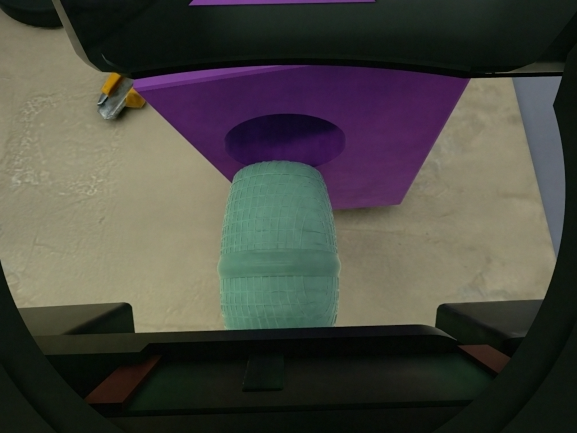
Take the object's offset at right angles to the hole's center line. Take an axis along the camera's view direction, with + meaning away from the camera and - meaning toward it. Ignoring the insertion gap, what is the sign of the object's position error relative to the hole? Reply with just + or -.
+

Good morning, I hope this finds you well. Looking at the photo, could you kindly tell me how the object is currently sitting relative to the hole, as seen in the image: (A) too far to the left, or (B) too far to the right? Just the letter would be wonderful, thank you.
A
